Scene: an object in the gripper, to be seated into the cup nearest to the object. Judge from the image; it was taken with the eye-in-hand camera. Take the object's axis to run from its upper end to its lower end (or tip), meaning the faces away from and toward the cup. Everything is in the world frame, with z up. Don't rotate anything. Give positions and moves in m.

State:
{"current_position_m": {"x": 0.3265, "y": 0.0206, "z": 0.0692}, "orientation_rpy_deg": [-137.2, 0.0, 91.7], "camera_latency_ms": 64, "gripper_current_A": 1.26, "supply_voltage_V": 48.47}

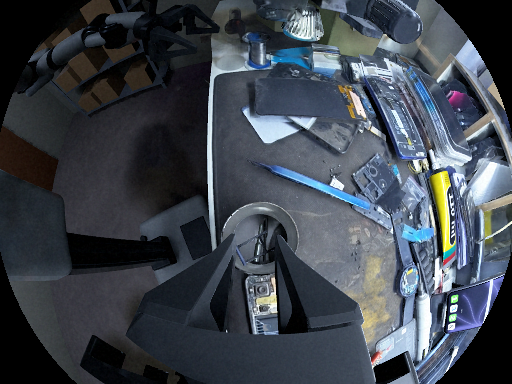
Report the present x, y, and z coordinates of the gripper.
{"x": 0.3265, "y": 0.0206, "z": 0.0692}
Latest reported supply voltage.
48.47 V
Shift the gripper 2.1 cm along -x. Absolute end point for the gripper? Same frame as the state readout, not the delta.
{"x": 0.3055, "y": 0.0206, "z": 0.0692}
